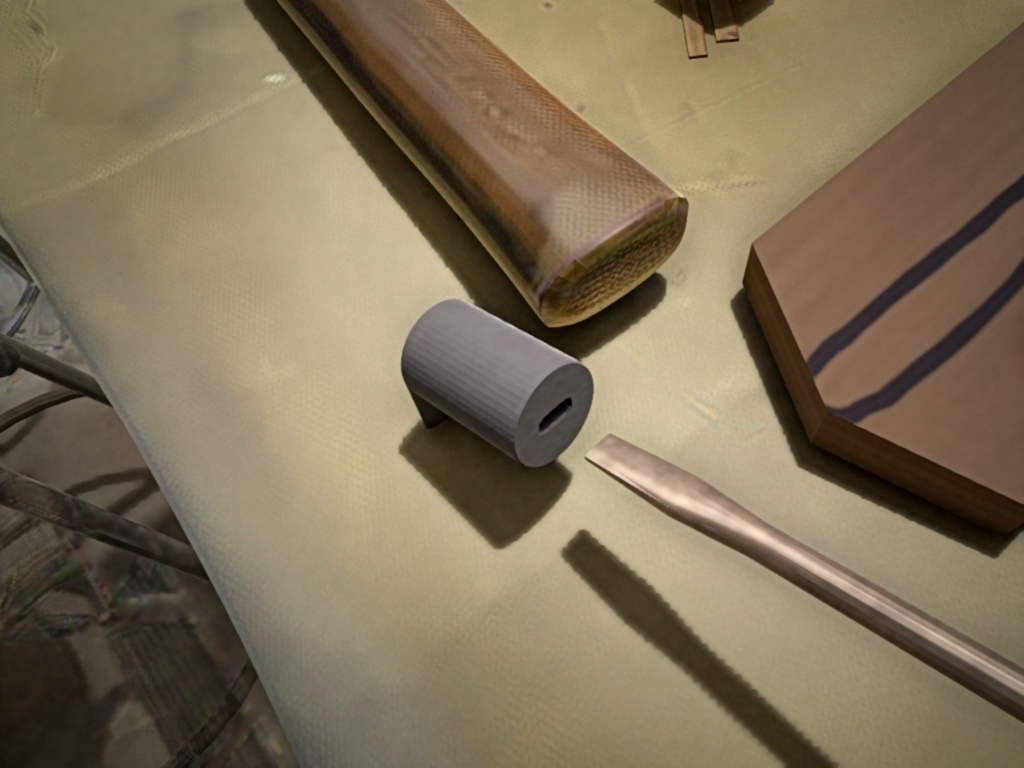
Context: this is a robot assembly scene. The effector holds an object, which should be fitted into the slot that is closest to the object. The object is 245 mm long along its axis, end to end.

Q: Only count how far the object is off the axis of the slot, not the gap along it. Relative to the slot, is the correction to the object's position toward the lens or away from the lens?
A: Toward the lens
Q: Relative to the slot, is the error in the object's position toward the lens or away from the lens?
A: Away from the lens
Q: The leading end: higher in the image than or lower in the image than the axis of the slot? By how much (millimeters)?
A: 0.8 mm lower
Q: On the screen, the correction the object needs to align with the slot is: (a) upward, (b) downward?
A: (a) upward
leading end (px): (597, 446)
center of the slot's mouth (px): (555, 415)
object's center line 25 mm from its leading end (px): (719, 517)
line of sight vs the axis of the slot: 58°
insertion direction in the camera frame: [-0.70, -0.41, 0.58]
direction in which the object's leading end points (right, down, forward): [-0.70, -0.40, 0.59]
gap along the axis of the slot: 9.4 mm
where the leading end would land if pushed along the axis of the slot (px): (558, 422)
